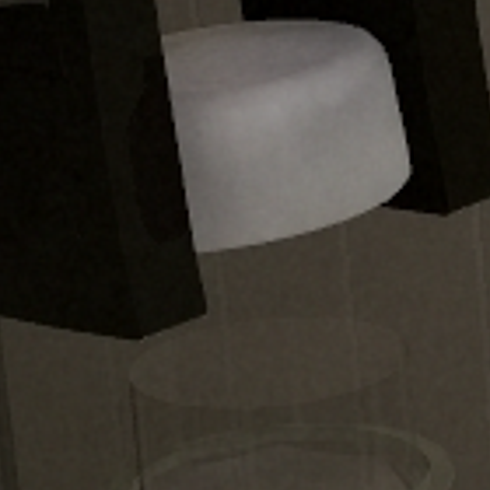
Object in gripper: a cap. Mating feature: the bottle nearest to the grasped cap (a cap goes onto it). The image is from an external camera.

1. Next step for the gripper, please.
Tilt the cap's tail end 4° right and 2° closer to the camera, pivoting on its leading end. Move the cap 1.5 mm right and 1.3 mm closer to the camera. Then push it straight on.
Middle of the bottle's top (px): (269, 361)
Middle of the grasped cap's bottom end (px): (234, 203)
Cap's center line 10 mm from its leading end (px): (212, 81)
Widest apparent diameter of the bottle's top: 284 px
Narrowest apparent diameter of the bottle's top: 88 px
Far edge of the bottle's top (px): (264, 318)
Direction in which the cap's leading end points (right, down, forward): [0.13, 0.94, 0.32]
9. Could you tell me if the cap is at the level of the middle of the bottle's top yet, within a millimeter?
No
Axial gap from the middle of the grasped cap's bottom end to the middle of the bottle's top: 13.0 mm
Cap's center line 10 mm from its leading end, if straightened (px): (221, 81)
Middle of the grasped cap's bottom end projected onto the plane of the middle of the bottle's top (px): (249, 358)
